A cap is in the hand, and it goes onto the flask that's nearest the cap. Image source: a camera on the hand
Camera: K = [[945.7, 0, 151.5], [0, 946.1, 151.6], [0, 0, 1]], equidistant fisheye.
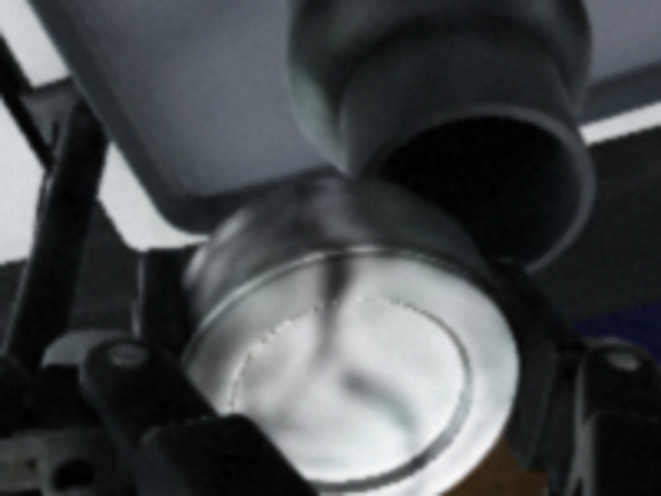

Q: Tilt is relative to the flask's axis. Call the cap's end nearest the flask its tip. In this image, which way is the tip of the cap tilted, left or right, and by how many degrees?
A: Left, 8.3 degrees
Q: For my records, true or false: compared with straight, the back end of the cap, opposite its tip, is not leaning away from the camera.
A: True
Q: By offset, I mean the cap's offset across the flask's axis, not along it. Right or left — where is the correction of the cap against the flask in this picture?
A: Right
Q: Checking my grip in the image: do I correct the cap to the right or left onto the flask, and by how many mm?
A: Right, 28.4 mm
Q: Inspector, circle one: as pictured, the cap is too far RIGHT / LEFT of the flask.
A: Left
